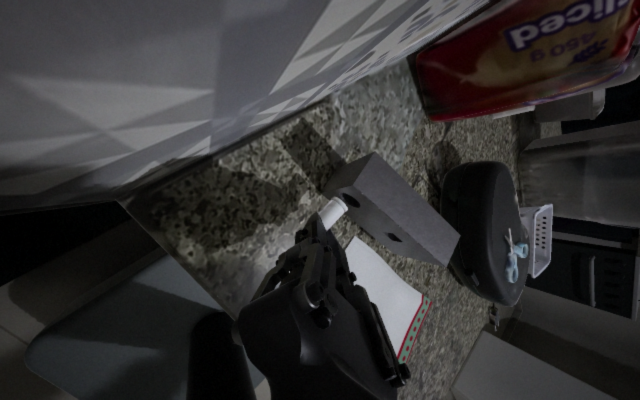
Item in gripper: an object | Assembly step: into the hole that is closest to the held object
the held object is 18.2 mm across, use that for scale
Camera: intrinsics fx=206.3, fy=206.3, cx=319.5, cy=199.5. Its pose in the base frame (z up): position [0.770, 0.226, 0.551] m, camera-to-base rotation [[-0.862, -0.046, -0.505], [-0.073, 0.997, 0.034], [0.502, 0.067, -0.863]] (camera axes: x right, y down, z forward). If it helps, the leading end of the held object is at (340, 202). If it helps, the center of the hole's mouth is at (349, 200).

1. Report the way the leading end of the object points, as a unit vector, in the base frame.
[-0.66, -0.74, 0.13]

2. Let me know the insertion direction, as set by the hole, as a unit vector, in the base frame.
[-0.58, -0.82, 0.00]

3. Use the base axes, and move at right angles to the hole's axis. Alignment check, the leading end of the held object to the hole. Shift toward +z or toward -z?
+z

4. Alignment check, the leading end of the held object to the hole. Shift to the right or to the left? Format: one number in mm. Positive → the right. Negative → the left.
5.6

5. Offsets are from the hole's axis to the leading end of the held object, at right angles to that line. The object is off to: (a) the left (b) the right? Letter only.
a

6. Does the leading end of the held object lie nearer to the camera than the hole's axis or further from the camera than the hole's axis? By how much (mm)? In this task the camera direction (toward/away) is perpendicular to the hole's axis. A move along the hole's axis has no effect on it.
Unclear from this view: probably between 4.0 mm nearer and 8.0 mm further. I'd look again from closer, or from another side.
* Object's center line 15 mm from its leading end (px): (329, 214)
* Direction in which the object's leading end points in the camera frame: [0.69, -0.70, 0.20]
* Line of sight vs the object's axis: 75°
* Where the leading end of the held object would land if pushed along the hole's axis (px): (344, 197)
